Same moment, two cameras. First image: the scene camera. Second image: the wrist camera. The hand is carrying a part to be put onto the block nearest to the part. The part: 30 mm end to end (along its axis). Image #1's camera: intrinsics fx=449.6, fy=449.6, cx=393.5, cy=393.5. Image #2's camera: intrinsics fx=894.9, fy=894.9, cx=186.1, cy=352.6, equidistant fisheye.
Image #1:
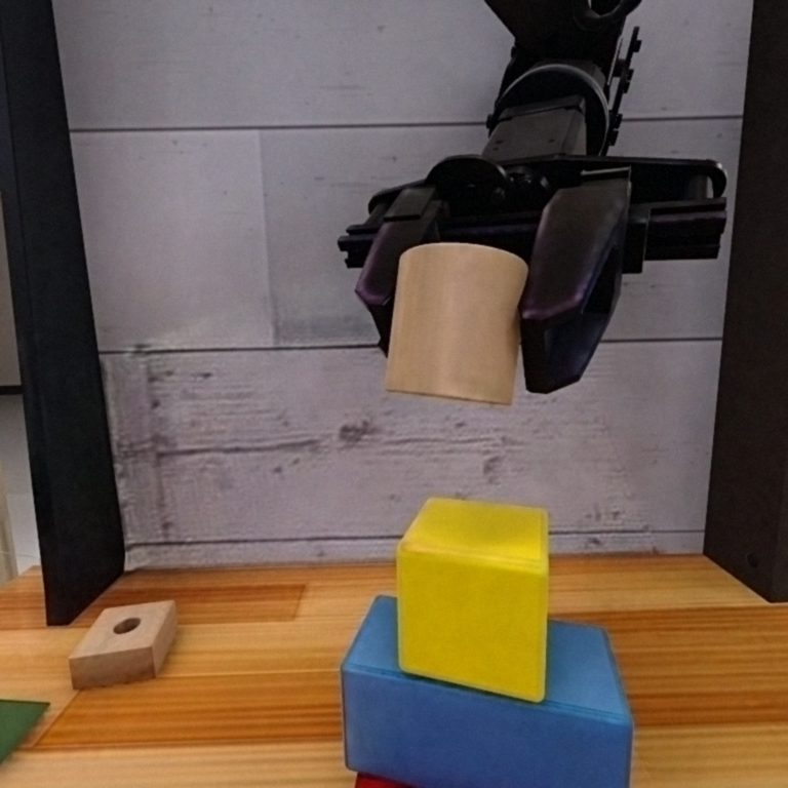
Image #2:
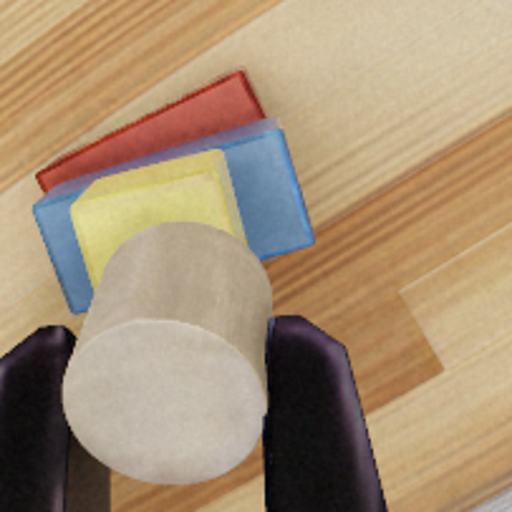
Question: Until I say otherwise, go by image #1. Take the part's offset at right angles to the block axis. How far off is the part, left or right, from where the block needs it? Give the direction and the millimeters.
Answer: 6.9 mm left

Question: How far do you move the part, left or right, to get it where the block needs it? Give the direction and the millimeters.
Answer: 6.9 mm right

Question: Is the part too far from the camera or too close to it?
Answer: Too far from the camera, by 2.1 mm.

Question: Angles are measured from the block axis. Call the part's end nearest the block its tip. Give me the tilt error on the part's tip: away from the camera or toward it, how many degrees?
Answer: Toward the camera, 11°

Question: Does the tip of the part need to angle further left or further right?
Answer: Further right

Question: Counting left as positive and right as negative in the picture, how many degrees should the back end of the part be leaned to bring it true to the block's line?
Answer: 7°
